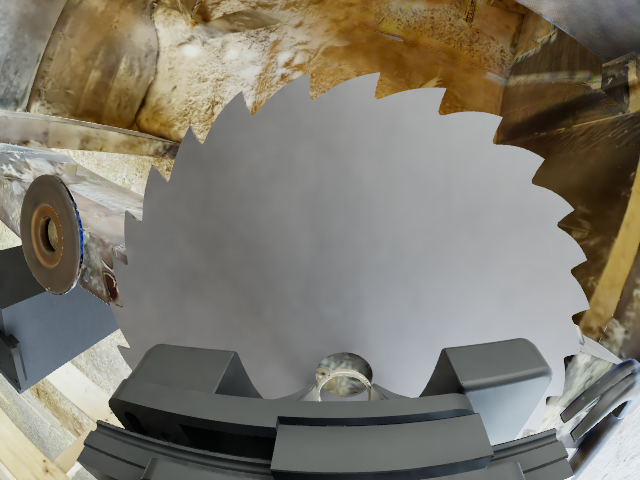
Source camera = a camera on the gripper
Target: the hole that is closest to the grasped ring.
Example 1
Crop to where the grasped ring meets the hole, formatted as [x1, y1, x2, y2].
[280, 310, 400, 430]
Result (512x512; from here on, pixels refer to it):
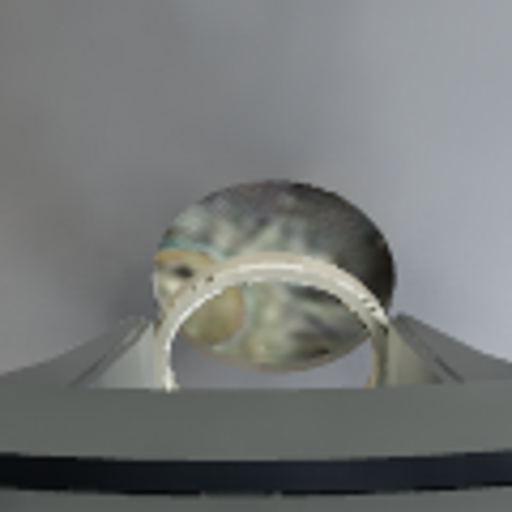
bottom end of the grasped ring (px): (270, 354)
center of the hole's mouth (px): (273, 282)
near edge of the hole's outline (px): (280, 179)
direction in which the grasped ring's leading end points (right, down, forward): [0.07, -0.07, 0.99]
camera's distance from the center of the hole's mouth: 16.8 cm
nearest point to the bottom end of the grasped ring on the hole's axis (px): (272, 304)
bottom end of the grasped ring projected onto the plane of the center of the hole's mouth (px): (272, 331)

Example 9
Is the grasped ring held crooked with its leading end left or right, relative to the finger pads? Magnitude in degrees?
Can't tell exactly from this view: probably between 24 degrees left and 13 degrees right. A closer look or another angle would help.

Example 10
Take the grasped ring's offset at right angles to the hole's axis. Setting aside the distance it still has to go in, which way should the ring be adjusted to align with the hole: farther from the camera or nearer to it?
Nearer

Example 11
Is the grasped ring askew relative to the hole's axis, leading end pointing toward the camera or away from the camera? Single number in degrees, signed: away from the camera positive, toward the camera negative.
5

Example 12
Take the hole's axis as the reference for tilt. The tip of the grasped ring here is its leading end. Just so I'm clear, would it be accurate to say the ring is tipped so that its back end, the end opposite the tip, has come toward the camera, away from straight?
Yes
